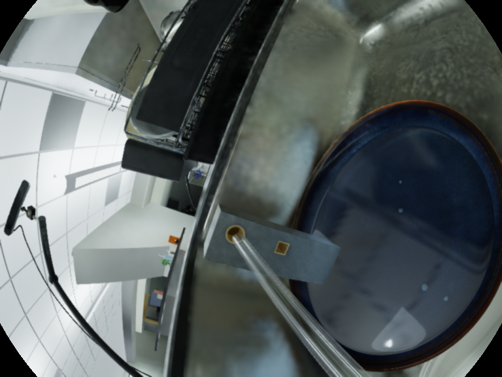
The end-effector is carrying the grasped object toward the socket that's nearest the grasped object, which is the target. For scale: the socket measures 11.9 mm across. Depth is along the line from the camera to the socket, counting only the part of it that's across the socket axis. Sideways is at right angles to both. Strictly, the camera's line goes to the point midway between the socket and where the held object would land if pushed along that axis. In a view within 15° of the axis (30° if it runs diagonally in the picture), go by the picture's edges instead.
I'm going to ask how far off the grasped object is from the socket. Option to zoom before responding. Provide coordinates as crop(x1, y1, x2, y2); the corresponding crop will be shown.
crop(190, 180, 290, 280)
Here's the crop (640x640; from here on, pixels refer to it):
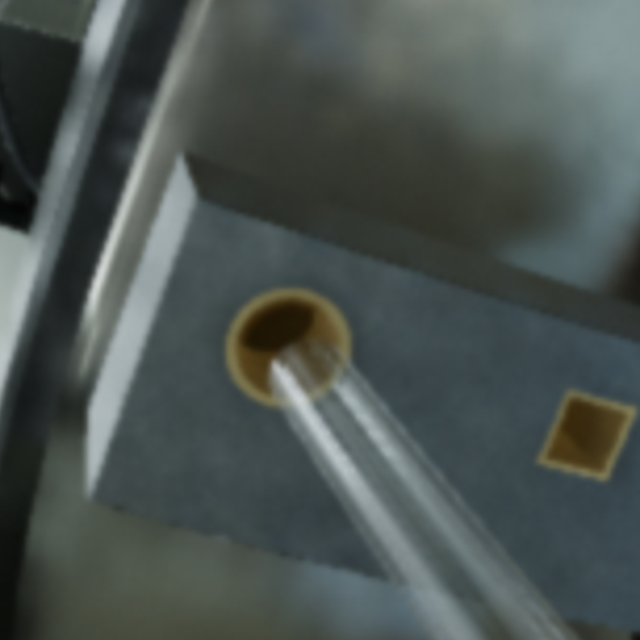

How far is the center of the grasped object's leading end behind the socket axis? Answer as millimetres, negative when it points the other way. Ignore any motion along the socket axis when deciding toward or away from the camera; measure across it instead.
-3.2

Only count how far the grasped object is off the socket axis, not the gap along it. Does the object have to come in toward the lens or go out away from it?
out

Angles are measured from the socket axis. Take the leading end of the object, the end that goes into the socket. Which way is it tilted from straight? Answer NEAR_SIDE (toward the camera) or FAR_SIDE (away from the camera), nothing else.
NEAR_SIDE

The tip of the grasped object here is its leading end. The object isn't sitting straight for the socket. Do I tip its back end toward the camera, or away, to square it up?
Toward

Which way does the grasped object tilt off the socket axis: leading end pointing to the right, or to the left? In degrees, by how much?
left, 5°

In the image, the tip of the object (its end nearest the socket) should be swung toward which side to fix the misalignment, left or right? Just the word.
right
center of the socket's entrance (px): (288, 348)
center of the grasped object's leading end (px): (307, 374)
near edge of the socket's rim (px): (267, 303)
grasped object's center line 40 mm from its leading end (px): (468, 594)
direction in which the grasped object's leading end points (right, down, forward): [-0.34, -0.17, 0.93]
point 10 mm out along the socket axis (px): (302, 378)
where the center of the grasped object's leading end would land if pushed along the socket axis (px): (282, 321)
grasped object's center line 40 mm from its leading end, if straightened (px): (400, 564)
